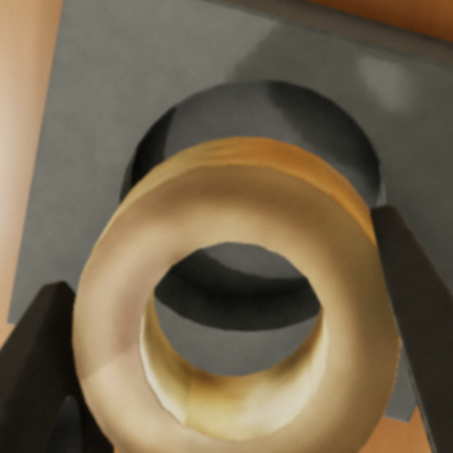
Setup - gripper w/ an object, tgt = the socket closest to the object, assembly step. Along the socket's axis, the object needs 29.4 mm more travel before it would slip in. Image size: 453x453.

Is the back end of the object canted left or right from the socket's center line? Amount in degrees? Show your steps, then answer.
Leading end at (236, 292)
10 mm back along its center line: (227, 320)
If it were straight, that would be at (231, 334)
The difference has a component of 5.0 px left
At about 7.5 px/mm, that's 5.0 / 7.5 = 0.7 mm
Its back end leans asin(0.7 / 10) = 4° that way, so its leading end points right
Answer: left, 4 degrees
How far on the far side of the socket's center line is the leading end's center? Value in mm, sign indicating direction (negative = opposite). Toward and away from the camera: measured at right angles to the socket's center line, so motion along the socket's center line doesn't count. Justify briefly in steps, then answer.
Leading end at (236, 292), socket at (250, 214)
Gap along the axis ≈ 29.4 mm
Pushed straight in, it lands at (248, 200)
Its miss has a component of 13.2 px closer to the camera
Scale that way ≈ 4.96 px/mm
Offset = 13.2 / 4.96 = 2.7 mm
Answer: -2.7
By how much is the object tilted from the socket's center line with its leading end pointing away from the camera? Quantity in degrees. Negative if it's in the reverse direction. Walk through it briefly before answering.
If it were straight, the object would be seen about 34° from end-on
It's seen about 22° from end-on
Its back end leans 34 - 22 = 12° closer to the camera, so its leading end points farther from the camera
Answer: +12
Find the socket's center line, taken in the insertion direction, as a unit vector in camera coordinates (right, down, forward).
[0.04, -0.40, 0.92]
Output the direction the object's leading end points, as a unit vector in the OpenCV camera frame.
[0.08, -0.20, 0.98]
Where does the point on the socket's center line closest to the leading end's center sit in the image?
(238, 308)
